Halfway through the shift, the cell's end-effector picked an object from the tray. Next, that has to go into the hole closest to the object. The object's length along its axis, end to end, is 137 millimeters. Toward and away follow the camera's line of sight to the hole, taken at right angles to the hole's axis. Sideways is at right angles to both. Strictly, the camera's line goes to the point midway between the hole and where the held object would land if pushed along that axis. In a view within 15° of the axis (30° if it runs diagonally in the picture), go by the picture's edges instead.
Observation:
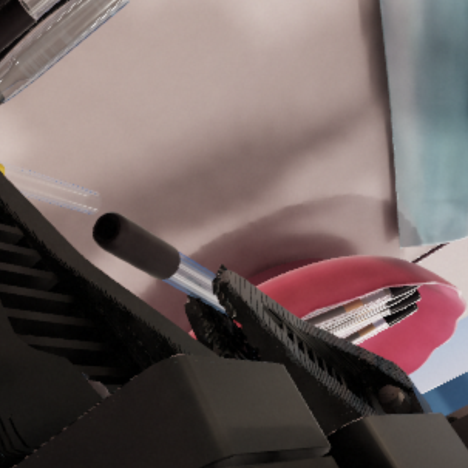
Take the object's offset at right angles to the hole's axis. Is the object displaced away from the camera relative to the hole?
Yes
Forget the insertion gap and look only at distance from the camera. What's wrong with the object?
Too far from the camera.
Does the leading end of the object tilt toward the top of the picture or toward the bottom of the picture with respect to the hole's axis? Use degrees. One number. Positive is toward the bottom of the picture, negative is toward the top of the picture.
-10
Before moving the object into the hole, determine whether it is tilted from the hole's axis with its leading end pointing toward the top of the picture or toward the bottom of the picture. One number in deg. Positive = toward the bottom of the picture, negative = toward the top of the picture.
-10
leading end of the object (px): (93, 203)
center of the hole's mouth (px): (106, 228)
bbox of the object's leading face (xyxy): [84, 191, 102, 214]
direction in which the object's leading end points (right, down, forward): [0.66, 0.18, 0.73]
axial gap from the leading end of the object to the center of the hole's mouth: 2.5 mm
